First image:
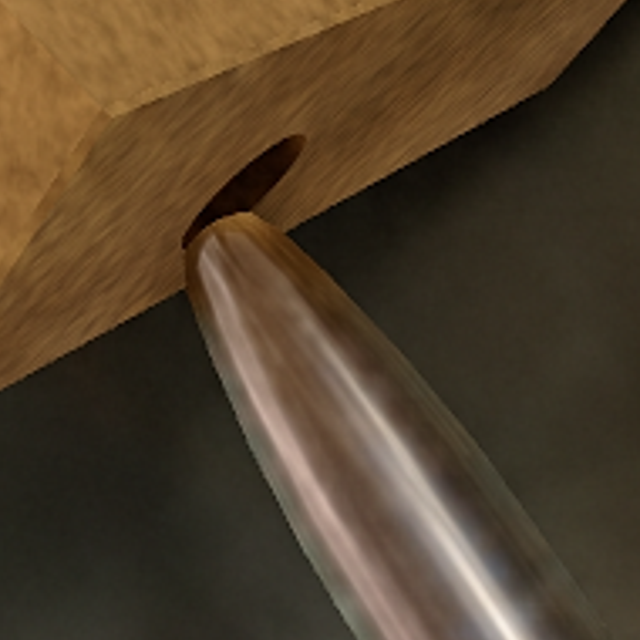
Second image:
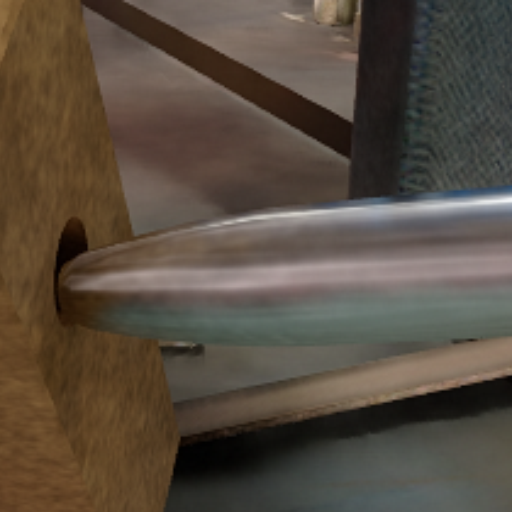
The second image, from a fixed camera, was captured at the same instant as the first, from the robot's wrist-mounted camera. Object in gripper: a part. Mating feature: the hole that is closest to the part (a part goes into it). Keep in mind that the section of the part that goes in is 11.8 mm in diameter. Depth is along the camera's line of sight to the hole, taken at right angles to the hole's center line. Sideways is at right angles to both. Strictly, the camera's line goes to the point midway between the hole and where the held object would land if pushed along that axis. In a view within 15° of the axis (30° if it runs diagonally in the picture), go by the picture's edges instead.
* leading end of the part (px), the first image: (216, 233)
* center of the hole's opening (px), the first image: (244, 192)
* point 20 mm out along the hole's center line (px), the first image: (429, 386)
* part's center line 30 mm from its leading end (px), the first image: (435, 570)
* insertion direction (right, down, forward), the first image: [-0.63, -0.70, 0.34]
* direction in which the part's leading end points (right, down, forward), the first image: [-0.44, -0.75, 0.50]
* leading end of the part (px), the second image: (67, 292)
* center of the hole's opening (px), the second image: (71, 273)
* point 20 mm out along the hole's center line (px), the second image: (243, 289)
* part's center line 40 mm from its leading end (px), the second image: (419, 271)
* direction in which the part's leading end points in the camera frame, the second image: [-0.93, 0.00, 0.37]
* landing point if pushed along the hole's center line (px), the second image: (61, 291)
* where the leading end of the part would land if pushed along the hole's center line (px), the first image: (210, 227)
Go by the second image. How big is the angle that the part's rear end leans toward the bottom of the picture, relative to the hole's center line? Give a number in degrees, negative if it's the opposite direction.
-8
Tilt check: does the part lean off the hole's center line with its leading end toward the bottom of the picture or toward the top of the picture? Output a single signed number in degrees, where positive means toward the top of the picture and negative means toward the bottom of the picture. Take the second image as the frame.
-8
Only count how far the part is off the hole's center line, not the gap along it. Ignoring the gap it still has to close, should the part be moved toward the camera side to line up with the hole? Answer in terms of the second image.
No
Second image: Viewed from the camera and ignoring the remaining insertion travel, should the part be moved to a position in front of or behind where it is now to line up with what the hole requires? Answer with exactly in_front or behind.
behind
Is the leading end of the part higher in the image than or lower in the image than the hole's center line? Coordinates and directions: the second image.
lower
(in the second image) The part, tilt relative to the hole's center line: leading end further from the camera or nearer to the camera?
further
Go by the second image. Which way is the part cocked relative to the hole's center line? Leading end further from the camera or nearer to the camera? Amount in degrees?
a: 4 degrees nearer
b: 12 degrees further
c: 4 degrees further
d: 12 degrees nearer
b
